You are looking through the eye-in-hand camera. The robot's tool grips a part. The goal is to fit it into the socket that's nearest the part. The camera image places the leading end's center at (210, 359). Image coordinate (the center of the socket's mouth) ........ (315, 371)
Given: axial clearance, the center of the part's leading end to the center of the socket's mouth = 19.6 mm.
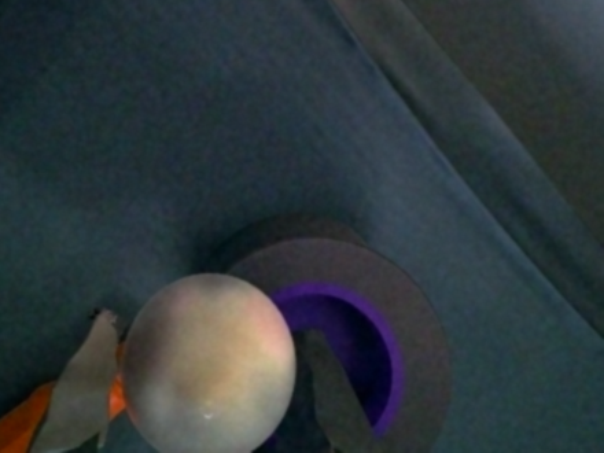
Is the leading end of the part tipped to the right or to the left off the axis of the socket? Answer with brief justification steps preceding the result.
Leading end at (210, 359)
30 mm back along its center line: (202, 399)
If it were straight, that would be at (191, 396)
The difference has a component of 11.1 px to the right
At about 5.72 px/mm, that's 11.1 / 5.72 = 1.9 mm
Its back end leans asin(1.9 / 30) = 4° that way, so its leading end points to the left
=> Left

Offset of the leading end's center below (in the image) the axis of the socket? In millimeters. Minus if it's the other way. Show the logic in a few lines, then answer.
Leading end at (210, 359), socket at (315, 371)
Gap along the axis ≈ 19.6 mm
Pushed straight in, it lands at (218, 343)
Its miss has a component of 27.3 px toward the top of the picture
Scale that way ≈ 3.9 px/mm
Offset = 27.3 / 3.9 = 7.0 mm
=> -7.0
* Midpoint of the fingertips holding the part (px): (209, 317)
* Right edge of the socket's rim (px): (393, 372)
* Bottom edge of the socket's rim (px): (316, 451)
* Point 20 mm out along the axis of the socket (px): (323, 392)
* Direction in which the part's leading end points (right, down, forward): [-0.03, 0.08, 1.00]
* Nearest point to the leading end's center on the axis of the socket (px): (322, 391)
